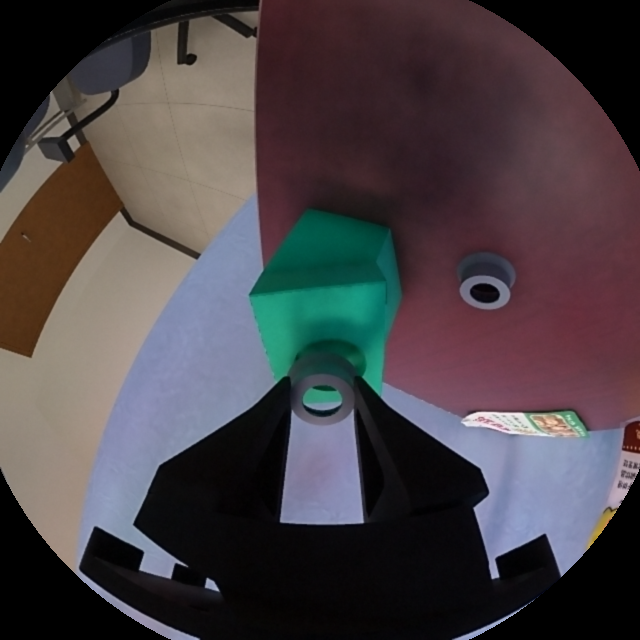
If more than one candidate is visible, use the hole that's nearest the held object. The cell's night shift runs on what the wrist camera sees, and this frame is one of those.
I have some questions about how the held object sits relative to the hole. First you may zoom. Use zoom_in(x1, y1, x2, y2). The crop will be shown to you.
zoom_in(240, 290, 410, 460)
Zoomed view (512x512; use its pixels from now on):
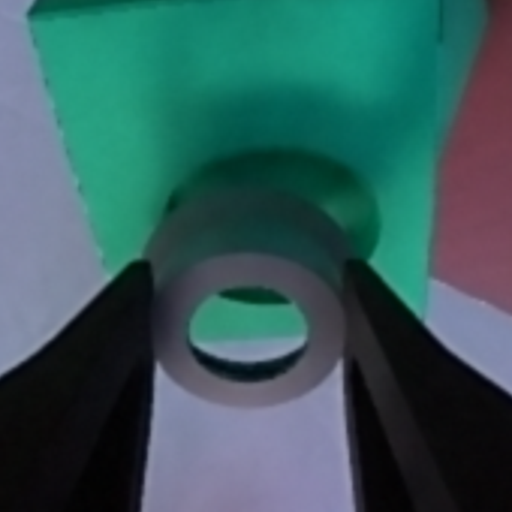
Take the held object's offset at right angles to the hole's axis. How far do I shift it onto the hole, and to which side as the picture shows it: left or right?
4.0 mm to the right
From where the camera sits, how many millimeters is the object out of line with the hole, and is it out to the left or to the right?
4.0 mm, to the left
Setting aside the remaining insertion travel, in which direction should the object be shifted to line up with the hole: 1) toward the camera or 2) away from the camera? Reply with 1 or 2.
1
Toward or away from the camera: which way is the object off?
Away from the camera
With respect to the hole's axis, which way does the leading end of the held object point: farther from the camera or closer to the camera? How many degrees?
farther, 15°
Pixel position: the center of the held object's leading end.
[248, 284]
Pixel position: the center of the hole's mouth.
[271, 233]
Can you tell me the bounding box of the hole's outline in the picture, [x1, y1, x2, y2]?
[161, 146, 381, 304]
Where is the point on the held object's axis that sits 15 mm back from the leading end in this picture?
[247, 336]
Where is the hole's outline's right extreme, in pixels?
[380, 231]
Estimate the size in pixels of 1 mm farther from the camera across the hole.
4.1
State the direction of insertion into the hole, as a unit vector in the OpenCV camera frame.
[0.01, -0.54, 0.84]
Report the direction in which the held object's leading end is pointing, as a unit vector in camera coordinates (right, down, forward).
[0.02, -0.31, 0.95]
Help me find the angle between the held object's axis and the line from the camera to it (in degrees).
33°
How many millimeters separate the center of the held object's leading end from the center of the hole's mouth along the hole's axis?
7.8 mm
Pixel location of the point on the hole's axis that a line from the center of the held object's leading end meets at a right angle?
[272, 265]
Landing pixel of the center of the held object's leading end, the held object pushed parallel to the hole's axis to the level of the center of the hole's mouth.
[248, 252]
